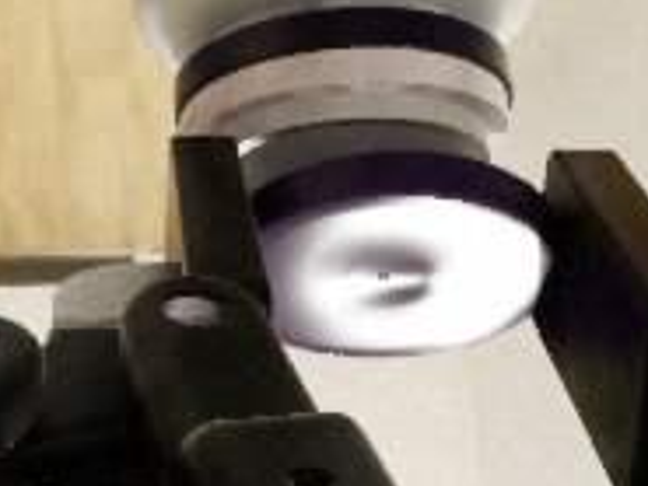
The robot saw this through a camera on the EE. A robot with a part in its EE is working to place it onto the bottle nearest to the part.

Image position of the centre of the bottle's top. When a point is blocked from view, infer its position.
[348, 173]

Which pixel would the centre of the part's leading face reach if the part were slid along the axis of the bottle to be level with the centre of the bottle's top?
[379, 177]

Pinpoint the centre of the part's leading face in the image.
[386, 244]

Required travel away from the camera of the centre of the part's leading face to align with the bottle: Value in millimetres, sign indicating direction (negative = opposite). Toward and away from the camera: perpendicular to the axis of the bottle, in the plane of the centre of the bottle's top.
-2.2

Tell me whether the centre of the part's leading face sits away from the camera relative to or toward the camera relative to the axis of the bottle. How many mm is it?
away, 2.2 mm

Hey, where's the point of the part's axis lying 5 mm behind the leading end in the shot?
[390, 283]

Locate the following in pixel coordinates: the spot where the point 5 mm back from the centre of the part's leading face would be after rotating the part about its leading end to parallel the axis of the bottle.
[390, 287]

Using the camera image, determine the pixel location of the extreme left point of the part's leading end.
[218, 255]

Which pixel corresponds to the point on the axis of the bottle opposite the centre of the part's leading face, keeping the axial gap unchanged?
[354, 240]

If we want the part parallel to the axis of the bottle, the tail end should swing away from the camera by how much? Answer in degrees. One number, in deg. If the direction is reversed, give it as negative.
12

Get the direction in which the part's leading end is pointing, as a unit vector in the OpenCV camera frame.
[0.00, -0.77, 0.64]
